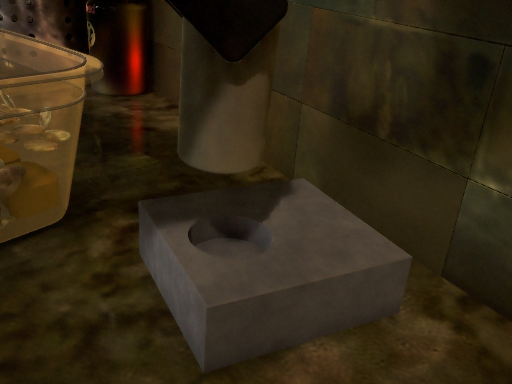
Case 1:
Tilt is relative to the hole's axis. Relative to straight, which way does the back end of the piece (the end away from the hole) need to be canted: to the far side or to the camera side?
Far side
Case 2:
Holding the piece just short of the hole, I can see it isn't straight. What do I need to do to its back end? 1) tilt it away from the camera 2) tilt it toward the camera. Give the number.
1
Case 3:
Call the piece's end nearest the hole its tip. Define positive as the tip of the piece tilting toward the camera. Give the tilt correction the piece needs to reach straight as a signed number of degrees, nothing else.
4
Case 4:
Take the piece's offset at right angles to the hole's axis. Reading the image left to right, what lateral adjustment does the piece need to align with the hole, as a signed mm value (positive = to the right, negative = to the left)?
+5.1 mm
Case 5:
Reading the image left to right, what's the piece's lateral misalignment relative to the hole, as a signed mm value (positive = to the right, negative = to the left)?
-5.1 mm
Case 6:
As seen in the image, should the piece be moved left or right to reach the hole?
Right
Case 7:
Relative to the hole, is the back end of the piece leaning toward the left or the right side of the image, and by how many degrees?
Toward the right side, 2 degrees
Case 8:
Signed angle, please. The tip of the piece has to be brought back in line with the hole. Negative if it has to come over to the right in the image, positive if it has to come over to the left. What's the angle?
-2°
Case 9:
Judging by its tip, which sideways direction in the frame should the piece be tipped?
Right
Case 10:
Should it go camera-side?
No.
